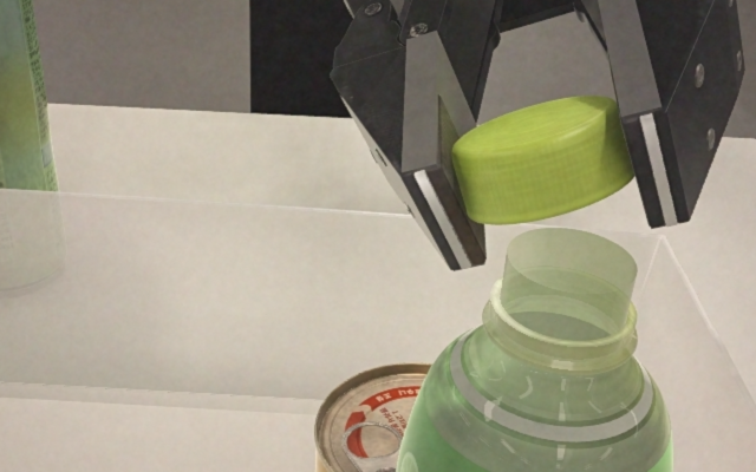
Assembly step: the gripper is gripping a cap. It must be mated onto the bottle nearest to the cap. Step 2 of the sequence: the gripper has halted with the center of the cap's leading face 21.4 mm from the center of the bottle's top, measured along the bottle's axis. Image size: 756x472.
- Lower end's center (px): [550, 189]
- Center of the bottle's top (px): [571, 258]
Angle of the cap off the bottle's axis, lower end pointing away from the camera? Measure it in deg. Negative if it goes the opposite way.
-6
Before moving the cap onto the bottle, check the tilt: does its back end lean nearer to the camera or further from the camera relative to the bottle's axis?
Further
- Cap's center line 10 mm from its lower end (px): [535, 135]
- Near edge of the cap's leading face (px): [539, 220]
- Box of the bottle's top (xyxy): [507, 227, 636, 294]
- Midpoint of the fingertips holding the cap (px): [546, 196]
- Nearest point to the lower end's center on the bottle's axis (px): [590, 160]
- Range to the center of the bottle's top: 18.3 cm
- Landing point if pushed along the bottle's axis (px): [532, 292]
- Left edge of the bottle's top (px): [506, 247]
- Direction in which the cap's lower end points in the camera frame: [0.31, 0.91, 0.29]
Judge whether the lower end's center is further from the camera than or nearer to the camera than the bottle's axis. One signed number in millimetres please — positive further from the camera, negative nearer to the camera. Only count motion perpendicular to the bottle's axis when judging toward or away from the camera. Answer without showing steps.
-15.2
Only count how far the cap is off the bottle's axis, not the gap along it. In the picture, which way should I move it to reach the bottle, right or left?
right
